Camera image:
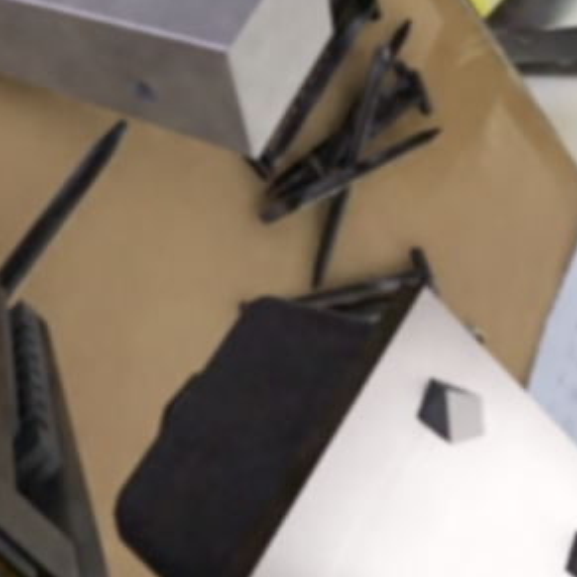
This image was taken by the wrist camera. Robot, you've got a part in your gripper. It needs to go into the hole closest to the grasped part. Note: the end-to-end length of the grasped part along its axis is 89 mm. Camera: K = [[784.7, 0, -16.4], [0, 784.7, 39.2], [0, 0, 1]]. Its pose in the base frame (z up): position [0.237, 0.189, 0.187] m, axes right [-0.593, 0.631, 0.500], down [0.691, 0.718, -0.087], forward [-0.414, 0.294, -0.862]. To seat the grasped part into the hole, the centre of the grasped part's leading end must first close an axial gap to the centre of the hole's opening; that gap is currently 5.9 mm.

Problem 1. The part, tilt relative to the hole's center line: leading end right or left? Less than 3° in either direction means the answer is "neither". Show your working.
Leading end at (124, 121)
30 mm back along its center line: (42, 232)
If it were straight, that would be at (44, 235)
The difference has a component of 3.3 px left
At about 5.3 px/mm, that's 3.3 / 5.3 = 0.6 mm
Its tail end leans asin(0.6 / 30) = 1° that way, so its leading end points right
Answer: neither
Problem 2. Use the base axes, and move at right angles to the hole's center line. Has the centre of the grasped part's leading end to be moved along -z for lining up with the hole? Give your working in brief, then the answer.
Move right ≈ -0.8 mm, along [0.00, 0.85, 0.52]
Move to the far side ≈ -4.3 mm, along [0.00, 0.52, -0.85]
z: -0.8 × 0.52 + -4.3 × -0.85 = 3.2 mm
Answer: no
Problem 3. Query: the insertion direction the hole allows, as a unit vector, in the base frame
[-1.00, 0.00, 0.00]
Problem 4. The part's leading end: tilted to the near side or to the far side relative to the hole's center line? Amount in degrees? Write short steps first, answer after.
If it were straight, the part would be seen about 64° from end-on
It's seen about 62° from end-on
Its tail end leans 64 - 62 = 2° to the near side, so its leading end points to the far side
Answer: far side, 2°
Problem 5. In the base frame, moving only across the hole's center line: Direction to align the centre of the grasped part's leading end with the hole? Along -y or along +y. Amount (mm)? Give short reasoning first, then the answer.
Move right ≈ -0.8 mm, along [0.00, 0.85, 0.52]
Move to the far side ≈ -4.3 mm, along [0.00, 0.52, -0.85]
y: -0.8 × 0.85 + -4.3 × 0.52 = -2.9 mm
Answer: -y, 2.9 mm
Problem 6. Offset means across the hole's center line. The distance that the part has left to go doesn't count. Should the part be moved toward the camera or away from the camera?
toward the camera
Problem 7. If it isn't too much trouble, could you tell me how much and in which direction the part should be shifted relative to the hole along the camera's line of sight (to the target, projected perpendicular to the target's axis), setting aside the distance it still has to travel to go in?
4.3 mm toward the camera
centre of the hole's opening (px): (141, 90)
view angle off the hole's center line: 61°
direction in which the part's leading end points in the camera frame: [0.61, -0.67, 0.43]
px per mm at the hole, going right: 4.9
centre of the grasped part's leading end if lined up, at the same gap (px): (126, 111)
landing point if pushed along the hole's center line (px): (139, 100)
